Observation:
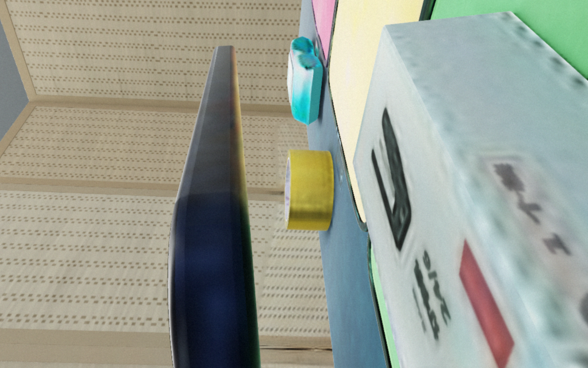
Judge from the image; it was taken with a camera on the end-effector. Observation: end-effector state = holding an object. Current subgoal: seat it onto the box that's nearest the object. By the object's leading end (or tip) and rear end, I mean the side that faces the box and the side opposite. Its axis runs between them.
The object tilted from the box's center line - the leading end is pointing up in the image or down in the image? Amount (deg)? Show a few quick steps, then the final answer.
Leading end at (248, 215)
10 mm back along its center line: (215, 218)
If it were straight, that would be at (215, 214)
The difference has a component of 3.9 px down in the image
At about 3.34 px/mm, that's 3.9 / 3.34 = 1.2 mm
Its rear end leans asin(1.2 / 10) = 7° that way, so its leading end points up in the image
So: up, 7°

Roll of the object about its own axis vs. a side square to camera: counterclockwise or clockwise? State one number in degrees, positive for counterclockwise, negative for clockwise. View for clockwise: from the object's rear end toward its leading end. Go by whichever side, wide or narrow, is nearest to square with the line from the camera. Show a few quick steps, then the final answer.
Across its leading end, its midline runs from (237, 77) to (257, 324)
Square to the camera, that would run from (238, 81) to (259, 358)
So it's rolled about 28° clockwise
So: -28

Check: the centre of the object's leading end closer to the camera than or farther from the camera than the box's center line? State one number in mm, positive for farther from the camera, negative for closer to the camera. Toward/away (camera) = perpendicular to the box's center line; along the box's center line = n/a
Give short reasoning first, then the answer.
Leading end at (248, 215), box at (401, 214)
Gap along the axis ≈ 44.4 mm
Pushed straight on, it lands at (394, 220)
Its miss has a component of 7.3 px farther from the camera
Scale that way ≈ 1.08 px/mm
Offset = 7.3 / 1.08 = 6.8 mm
So: 6.8

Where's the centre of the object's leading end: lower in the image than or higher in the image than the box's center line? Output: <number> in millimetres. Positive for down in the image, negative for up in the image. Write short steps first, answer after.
Leading end at (248, 215), box at (401, 214)
Gap along the axis ≈ 44.4 mm
Pushed straight on, it lands at (394, 220)
Its miss has a component of 6.7 px down in the image
Scale that way ≈ 3.38 px/mm
Offset = 6.7 / 3.38 = 2.0 mm
So: 2.0

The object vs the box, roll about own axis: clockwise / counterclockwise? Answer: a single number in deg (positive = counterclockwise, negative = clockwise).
17

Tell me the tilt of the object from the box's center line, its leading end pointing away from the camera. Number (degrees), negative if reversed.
1
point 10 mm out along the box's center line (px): (367, 213)
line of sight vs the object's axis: 90°
